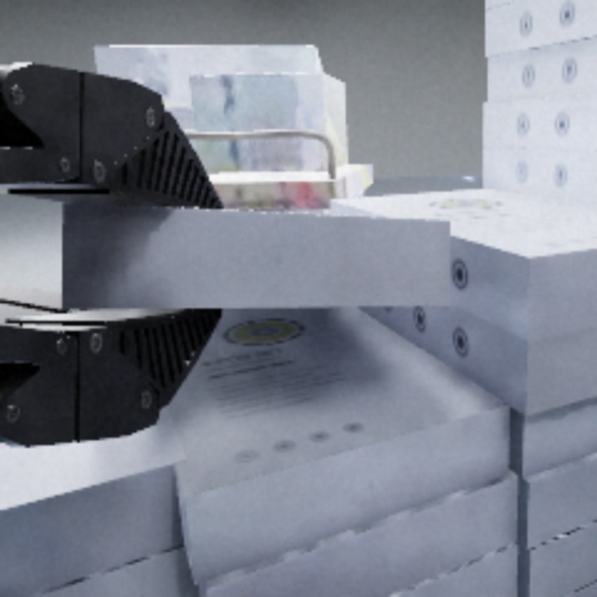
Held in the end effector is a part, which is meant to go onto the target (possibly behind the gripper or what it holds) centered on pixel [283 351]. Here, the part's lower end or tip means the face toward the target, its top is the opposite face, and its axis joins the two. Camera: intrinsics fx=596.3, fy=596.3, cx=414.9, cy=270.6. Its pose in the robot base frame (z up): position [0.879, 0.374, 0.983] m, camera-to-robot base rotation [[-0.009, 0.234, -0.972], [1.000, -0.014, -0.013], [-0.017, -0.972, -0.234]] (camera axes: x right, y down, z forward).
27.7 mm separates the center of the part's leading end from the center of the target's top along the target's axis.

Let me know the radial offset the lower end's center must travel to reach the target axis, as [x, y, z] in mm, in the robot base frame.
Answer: [0.3, 14.5, 0.0]

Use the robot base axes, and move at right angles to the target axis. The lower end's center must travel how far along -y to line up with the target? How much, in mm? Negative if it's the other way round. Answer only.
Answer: -14.5

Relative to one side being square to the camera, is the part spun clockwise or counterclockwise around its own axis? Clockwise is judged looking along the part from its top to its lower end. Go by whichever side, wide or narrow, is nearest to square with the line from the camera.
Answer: Counterclockwise

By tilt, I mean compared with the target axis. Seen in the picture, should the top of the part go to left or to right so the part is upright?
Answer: left

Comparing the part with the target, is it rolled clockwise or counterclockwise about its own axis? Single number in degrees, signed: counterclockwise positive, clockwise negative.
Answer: -7

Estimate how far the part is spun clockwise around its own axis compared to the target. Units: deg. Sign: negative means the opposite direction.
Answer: 7

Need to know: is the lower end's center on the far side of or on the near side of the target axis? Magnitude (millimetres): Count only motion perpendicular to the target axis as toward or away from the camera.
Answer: Unclear from this view: probably between 2.0 mm to the near side and 12.0 mm to the far side. I'd look again from closer, or from another side.

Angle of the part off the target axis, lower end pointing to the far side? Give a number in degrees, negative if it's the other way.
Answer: -12

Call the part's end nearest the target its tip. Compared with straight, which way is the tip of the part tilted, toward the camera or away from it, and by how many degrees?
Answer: Toward the camera, 12°

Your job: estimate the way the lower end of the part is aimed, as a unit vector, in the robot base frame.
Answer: [0.23, -0.03, -0.97]

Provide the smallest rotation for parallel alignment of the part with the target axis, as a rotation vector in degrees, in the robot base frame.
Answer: [2, 13, 0]

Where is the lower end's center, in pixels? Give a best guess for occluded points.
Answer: (246, 293)

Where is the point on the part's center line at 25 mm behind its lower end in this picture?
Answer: (247, 237)

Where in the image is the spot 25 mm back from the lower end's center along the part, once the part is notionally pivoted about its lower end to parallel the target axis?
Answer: (242, 238)

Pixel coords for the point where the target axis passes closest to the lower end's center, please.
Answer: (278, 293)

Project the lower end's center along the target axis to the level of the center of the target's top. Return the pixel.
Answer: (251, 351)
